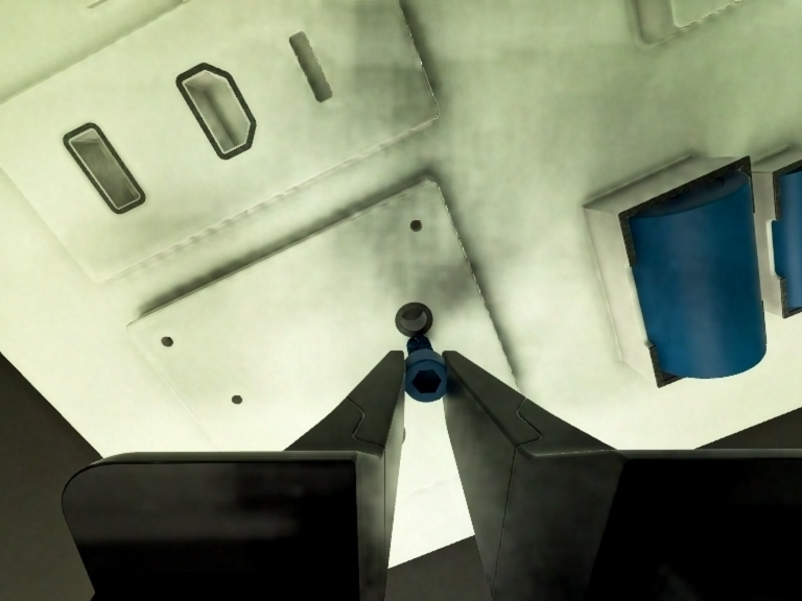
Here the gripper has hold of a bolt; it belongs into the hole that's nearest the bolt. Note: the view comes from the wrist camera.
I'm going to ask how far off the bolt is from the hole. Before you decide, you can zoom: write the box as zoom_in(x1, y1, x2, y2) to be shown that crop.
zoom_in(350, 290, 470, 410)
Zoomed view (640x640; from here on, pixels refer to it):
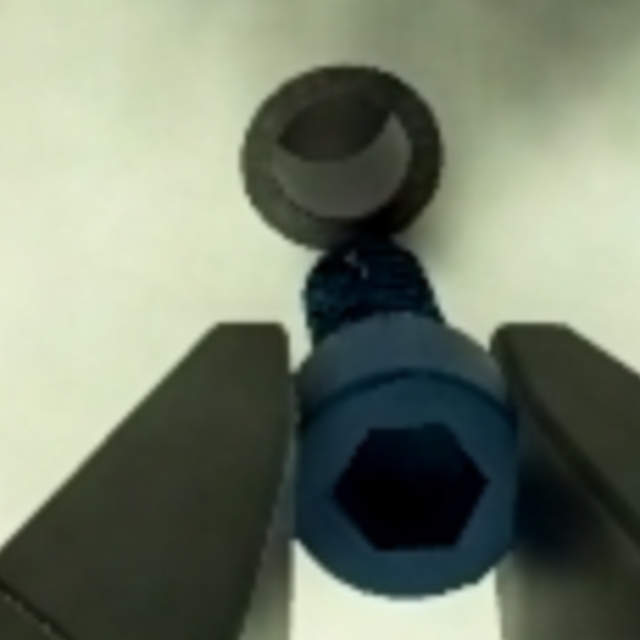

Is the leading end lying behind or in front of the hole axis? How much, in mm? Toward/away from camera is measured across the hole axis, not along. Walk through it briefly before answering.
Leading end at [365, 294], hole at [342, 160]
Gap along the axis ≈ 2.1 mm
Pushed straight in, it lands at [362, 280]
Its miss has a component of 120.6 px away from the viewer
Scale that way ≈ 13.98 px/mm
Offset = 120.6 / 13.98 = 8.6 mm
=> 8.6 mm behind

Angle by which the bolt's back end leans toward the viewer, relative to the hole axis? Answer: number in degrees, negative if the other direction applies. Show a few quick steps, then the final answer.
If it were straight, the bolt would be seen about 28° from end-on
It's seen about 20° from end-on
Its back end leans 28 - 20 = 8° toward the viewer, so its leading end points away from the viewer
=> 8

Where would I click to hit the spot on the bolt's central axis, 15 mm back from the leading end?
[384, 381]

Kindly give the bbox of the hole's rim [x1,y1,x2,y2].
[273, 96, 409, 222]

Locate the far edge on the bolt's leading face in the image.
[381, 353]

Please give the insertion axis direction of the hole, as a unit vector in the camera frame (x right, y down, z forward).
[-0.08, -0.34, 0.94]

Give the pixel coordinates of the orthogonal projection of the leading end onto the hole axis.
[345, 173]
